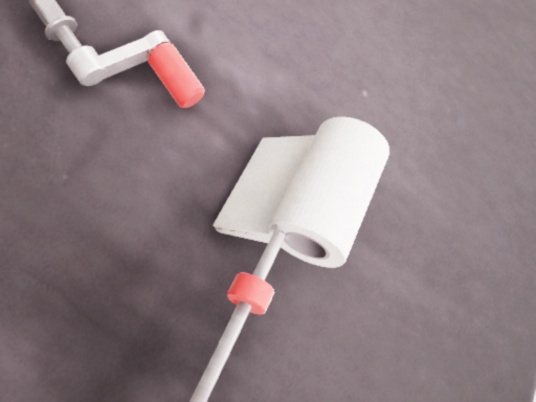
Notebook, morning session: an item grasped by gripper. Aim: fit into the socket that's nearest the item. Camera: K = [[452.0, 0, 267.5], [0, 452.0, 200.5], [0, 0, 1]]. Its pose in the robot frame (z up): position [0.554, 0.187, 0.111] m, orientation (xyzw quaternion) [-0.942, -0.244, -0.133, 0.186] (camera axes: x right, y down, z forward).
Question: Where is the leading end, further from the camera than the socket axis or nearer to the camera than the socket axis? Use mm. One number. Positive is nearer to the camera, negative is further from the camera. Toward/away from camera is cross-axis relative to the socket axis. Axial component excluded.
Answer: 7.8

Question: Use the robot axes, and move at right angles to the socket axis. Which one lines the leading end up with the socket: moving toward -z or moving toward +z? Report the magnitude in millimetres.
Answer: 4.8 mm -z

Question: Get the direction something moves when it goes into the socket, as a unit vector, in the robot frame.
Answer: [0.01, 1.00, 0.00]

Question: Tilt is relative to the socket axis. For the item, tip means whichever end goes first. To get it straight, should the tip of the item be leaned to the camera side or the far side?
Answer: Lean it 3° to the camera side.

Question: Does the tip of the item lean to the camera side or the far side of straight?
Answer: It leans to the far side, by 3°.

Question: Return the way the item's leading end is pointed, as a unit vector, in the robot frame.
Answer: [0.02, 1.00, -0.05]

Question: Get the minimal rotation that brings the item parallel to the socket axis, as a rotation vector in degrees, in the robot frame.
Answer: [3, 0, 0]
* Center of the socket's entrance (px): (305, 246)
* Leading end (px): (280, 232)
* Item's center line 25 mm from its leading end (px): (250, 293)
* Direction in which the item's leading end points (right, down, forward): [0.41, -0.79, 0.46]
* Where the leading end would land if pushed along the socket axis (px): (283, 226)
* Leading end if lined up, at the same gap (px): (303, 251)
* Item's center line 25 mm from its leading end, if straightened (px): (250, 294)
